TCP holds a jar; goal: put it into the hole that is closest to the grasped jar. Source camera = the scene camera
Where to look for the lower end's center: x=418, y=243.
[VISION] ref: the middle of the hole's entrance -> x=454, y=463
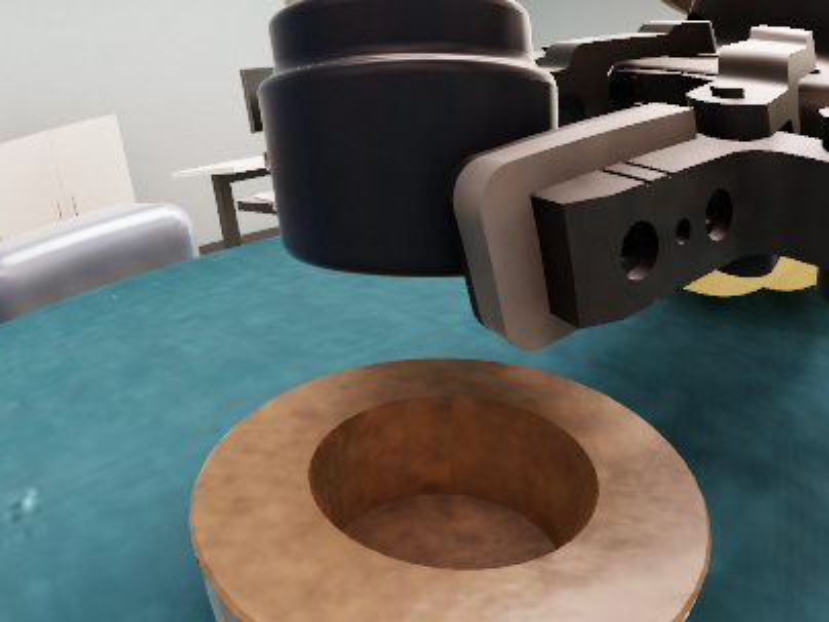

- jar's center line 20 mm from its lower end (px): x=409, y=108
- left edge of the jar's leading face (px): x=287, y=246
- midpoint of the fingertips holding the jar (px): x=418, y=214
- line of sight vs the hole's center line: 56°

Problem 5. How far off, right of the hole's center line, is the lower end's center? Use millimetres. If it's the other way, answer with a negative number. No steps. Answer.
-4.9

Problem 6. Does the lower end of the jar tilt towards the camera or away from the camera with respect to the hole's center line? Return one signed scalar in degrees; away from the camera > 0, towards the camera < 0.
1

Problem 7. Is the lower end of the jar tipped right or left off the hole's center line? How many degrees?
1° left

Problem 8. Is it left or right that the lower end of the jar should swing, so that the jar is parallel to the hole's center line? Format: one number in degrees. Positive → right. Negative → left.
1

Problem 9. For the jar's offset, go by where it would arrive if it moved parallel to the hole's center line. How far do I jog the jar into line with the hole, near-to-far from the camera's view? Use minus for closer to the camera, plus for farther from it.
-18.0 mm

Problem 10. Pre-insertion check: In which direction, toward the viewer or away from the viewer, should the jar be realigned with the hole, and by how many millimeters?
Toward the viewer, 18.0 mm
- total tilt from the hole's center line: 2°
